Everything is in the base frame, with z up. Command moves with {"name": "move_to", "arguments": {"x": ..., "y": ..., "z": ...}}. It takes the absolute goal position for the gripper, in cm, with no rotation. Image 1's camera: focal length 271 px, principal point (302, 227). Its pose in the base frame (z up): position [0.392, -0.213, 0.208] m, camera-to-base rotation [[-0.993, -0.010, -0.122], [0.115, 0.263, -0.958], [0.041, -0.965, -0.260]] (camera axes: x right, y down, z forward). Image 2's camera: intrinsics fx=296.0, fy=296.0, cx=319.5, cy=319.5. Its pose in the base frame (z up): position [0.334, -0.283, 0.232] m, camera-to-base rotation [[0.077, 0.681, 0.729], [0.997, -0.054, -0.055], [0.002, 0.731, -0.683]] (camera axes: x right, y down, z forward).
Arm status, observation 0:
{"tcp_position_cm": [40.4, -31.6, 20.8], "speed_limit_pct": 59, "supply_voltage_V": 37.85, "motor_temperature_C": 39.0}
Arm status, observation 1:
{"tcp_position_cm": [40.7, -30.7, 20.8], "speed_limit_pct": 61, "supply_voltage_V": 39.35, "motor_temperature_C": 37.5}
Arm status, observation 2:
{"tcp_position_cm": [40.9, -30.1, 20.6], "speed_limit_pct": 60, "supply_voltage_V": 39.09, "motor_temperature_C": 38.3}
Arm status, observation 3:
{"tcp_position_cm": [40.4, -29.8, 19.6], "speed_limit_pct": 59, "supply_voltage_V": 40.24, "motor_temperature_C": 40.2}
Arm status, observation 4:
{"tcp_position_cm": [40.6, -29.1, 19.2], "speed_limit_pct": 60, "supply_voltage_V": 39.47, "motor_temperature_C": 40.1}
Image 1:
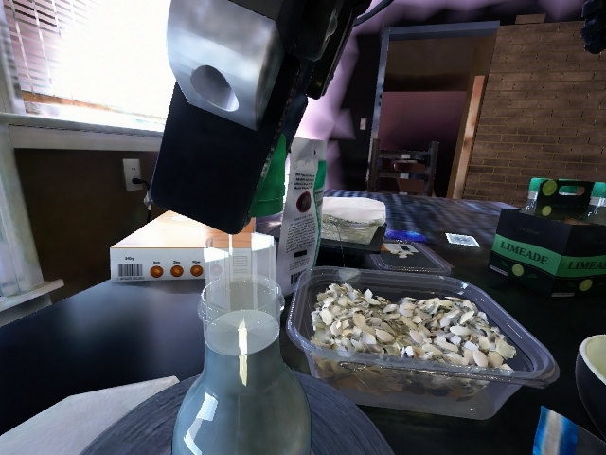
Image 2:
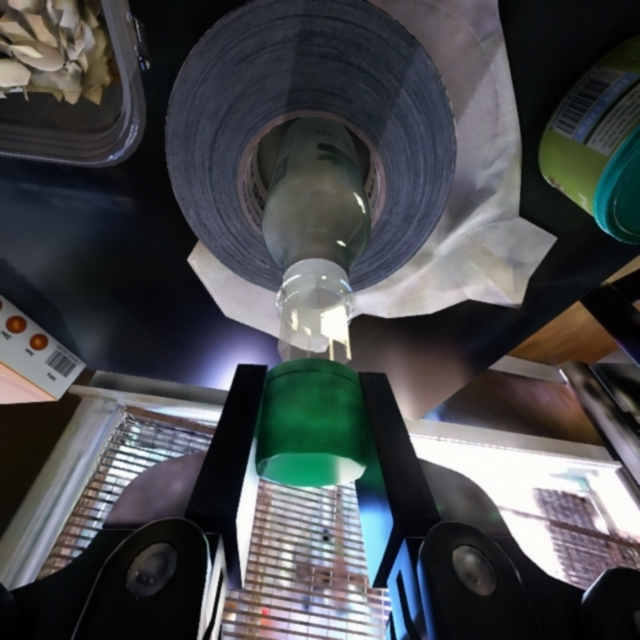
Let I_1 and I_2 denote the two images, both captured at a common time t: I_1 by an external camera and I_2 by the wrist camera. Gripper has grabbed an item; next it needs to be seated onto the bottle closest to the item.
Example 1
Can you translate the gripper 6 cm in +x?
{"name": "move_to", "arguments": {"x": 46.6, "y": -29.1, "z": 19.2}}
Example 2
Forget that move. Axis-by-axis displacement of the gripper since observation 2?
[-0.3, 1.0, -1.4]
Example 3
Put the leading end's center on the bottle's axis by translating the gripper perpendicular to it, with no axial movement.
{"name": "move_to", "arguments": {"x": 40.5, "y": -29.0, "z": 19.2}}
